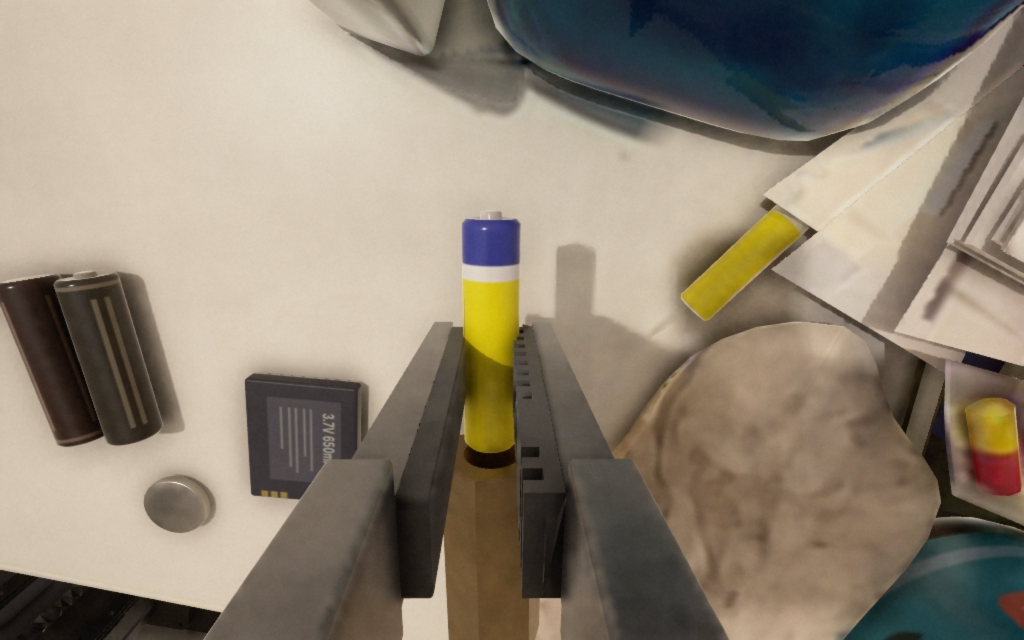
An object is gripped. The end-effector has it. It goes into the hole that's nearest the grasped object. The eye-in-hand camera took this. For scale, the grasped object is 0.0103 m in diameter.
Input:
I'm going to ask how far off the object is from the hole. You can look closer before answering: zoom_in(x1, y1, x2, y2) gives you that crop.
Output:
zoom_in(340, 240, 630, 530)
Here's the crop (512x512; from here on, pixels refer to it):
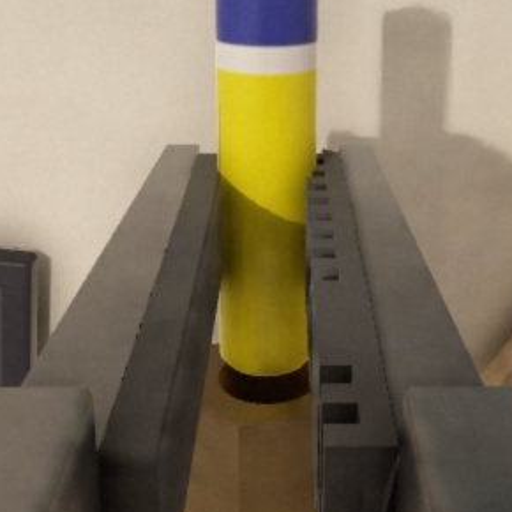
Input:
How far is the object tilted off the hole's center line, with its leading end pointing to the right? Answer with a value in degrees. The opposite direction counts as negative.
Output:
-1
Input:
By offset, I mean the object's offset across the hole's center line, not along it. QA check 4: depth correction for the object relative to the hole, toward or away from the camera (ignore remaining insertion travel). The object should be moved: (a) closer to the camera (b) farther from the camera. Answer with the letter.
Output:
a
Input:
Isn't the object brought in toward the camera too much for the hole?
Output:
No
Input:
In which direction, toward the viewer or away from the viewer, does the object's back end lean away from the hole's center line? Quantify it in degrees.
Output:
1° away
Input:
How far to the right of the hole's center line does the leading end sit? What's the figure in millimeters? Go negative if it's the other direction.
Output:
-0.2
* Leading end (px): x=266, y=357
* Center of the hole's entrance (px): x=268, y=375
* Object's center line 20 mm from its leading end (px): x=266, y=184
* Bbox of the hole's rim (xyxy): [218, 350, 318, 403]
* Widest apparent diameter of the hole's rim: 101 px
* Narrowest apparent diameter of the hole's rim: 53 px
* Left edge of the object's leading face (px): x=219, y=357
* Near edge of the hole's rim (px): x=269, y=404
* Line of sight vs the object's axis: 61°
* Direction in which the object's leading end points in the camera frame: [-0.01, 0.97, 0.26]
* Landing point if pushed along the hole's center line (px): x=266, y=366
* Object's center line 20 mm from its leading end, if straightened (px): x=263, y=185
